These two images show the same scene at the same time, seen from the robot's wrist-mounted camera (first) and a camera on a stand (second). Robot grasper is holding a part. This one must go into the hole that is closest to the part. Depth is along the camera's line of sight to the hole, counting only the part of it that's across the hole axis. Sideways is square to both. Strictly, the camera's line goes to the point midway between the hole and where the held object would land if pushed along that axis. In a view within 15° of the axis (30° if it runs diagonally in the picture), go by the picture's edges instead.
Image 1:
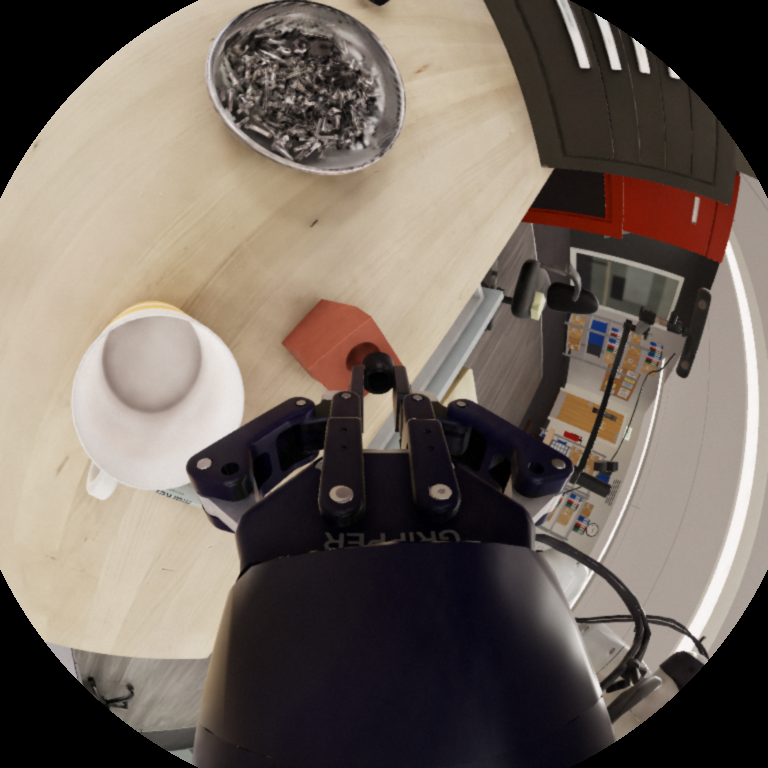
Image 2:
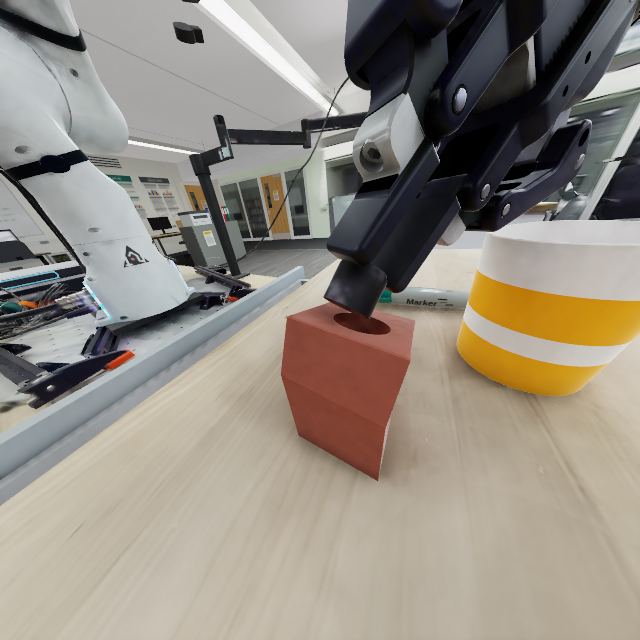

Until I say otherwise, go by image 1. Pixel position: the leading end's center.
(377, 366)

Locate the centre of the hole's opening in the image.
(363, 359)

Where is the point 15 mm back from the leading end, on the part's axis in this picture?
(378, 379)

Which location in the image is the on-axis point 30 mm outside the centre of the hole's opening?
(385, 382)

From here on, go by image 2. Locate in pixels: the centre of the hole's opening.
(361, 322)

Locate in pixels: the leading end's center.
(345, 308)

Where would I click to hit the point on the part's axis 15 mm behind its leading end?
(362, 273)

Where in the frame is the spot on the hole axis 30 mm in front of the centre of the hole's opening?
(380, 244)

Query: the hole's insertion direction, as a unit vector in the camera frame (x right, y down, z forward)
[-0.16, 0.93, 0.33]

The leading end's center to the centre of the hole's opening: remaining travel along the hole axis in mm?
5.0 mm

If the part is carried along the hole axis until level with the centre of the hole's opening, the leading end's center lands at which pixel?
(343, 319)

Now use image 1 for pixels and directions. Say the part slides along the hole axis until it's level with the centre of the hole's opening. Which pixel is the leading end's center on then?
(374, 362)

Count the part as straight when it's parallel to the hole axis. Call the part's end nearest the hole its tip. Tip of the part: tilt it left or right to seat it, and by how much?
Left by 20°

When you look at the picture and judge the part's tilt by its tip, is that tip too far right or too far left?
The tip is too far right.

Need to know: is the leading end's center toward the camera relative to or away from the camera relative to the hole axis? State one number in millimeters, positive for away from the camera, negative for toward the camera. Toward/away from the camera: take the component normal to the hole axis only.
7.0

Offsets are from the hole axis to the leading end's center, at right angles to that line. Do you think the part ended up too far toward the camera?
No
